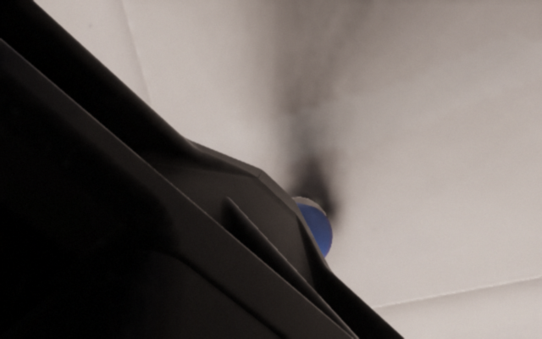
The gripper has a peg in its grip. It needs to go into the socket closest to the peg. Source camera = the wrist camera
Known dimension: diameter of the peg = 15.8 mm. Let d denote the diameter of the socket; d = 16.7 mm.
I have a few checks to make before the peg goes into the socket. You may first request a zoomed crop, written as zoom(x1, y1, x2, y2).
zoom(230, 150, 400, 320)
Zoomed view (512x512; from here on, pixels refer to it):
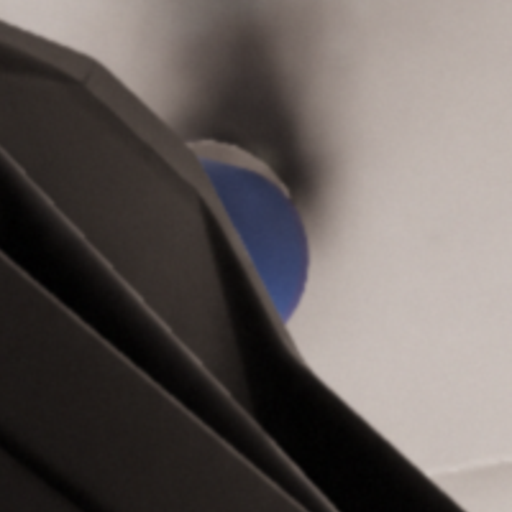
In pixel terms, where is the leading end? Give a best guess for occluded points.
[222, 259]
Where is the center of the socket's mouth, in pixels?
[205, 236]
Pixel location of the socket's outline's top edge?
[205, 141]
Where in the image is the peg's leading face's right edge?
[311, 265]
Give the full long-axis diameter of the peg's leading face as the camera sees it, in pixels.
189
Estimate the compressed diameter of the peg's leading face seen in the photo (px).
171
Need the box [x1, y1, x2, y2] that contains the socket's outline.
[112, 142, 300, 331]
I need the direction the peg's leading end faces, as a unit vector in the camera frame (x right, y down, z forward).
[0.46, 0.16, 0.87]
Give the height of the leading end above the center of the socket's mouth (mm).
5
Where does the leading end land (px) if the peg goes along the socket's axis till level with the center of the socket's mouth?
[236, 246]
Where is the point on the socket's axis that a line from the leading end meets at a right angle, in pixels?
[190, 249]
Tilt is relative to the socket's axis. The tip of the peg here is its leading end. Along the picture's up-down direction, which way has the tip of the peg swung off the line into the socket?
Downward
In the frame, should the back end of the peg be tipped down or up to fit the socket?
down
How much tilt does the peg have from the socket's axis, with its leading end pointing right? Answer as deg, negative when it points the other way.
12
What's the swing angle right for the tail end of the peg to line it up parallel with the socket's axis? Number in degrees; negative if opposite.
12
